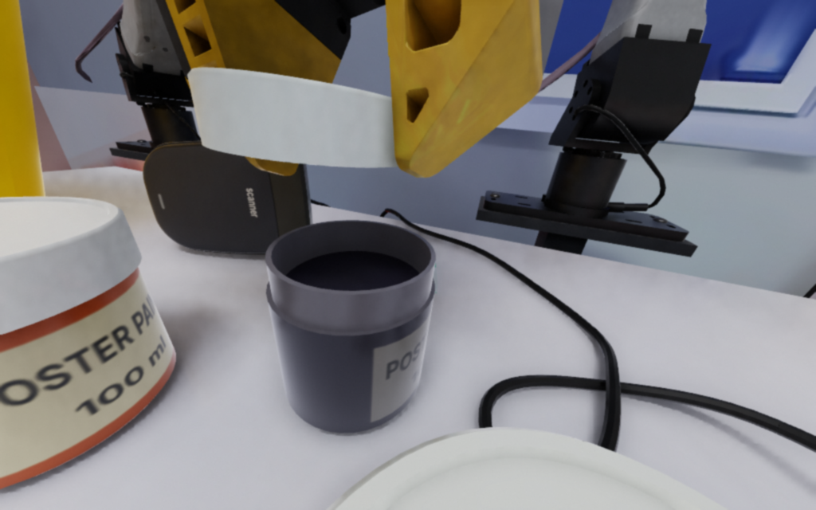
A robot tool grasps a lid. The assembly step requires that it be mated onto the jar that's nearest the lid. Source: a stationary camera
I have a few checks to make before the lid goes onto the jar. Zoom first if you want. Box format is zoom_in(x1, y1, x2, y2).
zoom_in(140, 0, 540, 400)
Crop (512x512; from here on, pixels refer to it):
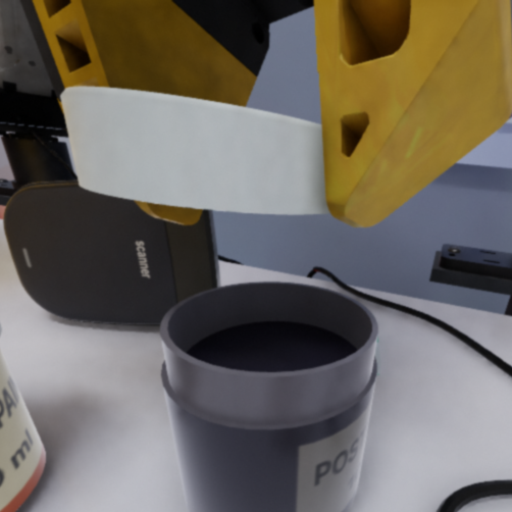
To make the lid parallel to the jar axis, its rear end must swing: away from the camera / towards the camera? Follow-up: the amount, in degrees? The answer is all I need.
1° towards
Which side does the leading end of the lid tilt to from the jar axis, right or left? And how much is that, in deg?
1° left
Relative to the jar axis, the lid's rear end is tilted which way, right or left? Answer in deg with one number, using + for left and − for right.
-1
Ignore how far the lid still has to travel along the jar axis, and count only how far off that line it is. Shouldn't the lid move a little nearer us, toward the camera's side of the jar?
Yes
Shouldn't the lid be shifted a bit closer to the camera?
Yes
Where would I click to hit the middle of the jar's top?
(275, 316)
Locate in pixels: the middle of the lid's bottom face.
(228, 197)
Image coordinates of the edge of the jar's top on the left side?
(161, 318)
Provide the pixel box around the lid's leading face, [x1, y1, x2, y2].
[80, 182, 344, 216]
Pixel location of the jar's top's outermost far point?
(270, 281)
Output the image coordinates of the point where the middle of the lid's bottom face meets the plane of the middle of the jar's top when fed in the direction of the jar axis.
(234, 294)
